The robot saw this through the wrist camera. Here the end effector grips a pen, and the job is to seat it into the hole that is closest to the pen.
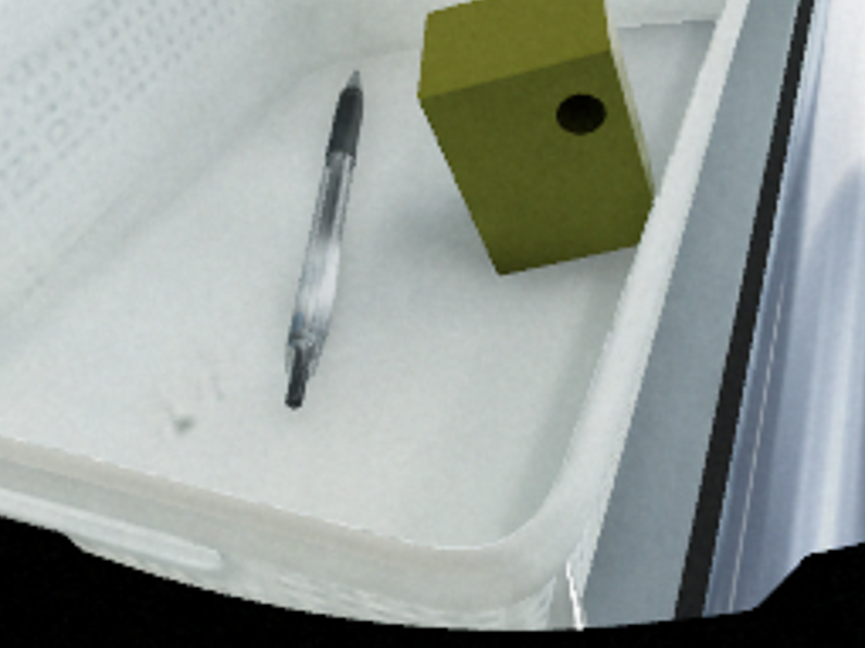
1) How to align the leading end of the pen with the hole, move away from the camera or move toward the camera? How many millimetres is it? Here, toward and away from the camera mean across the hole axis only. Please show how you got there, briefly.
Leading end at x=563, y=567, hole at x=581, y=114
Gap along the axis ≈ 116.0 mm
Pushed straight in, it lands at x=540, y=93
Its miss has a component of 24.2 px toward the camera
Scale that way ≈ 3.56 px/mm
Offset = 24.2 / 3.56 = 6.8 mm
So: away, 6.8 mm
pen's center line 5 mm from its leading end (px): x=565, y=601
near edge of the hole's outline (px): x=579, y=93
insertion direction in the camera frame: [-0.02, -0.69, 0.73]
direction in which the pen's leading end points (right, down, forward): [-0.02, -0.69, 0.72]
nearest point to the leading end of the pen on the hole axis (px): x=627, y=586
